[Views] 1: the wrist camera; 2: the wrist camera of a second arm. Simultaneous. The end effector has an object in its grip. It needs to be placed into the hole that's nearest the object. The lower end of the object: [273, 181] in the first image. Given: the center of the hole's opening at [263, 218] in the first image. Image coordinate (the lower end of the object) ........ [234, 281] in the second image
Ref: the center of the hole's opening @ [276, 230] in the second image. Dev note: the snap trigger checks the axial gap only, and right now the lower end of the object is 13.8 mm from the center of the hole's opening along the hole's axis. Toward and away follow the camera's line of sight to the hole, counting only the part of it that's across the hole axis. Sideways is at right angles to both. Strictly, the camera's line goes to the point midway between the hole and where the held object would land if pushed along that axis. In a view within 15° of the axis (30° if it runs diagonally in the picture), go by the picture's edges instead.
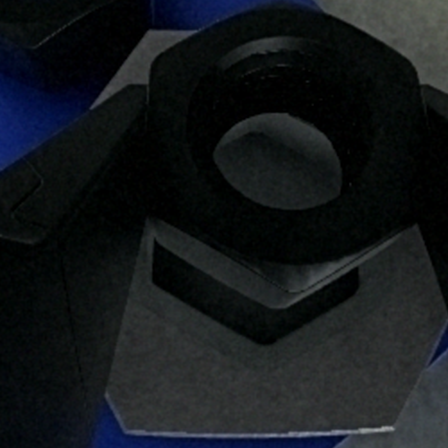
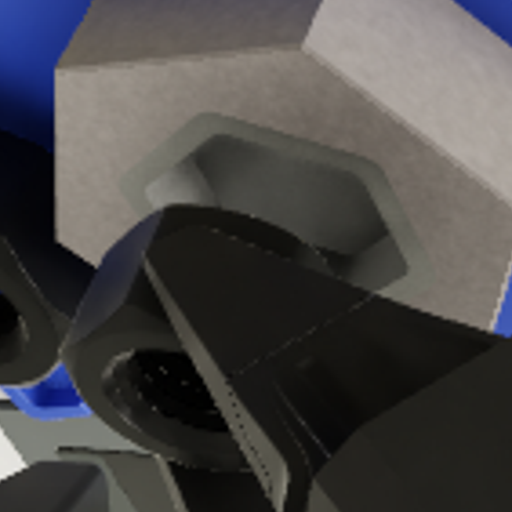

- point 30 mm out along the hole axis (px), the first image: [280, 169]
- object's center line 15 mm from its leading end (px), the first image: [282, 154]
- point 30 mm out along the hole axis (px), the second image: [222, 361]
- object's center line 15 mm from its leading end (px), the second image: [208, 348]
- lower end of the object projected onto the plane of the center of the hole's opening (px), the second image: [259, 223]
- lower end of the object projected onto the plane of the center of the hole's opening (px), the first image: [266, 202]

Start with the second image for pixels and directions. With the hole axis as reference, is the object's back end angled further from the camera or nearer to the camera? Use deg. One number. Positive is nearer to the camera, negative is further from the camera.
0

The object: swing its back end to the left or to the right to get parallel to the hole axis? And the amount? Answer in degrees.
1° left

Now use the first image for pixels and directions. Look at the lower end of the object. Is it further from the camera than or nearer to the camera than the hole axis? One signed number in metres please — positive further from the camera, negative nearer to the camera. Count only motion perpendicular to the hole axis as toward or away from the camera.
0.0034

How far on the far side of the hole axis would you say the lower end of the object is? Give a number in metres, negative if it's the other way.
0.0034

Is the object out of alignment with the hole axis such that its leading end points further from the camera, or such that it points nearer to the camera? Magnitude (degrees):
1° further
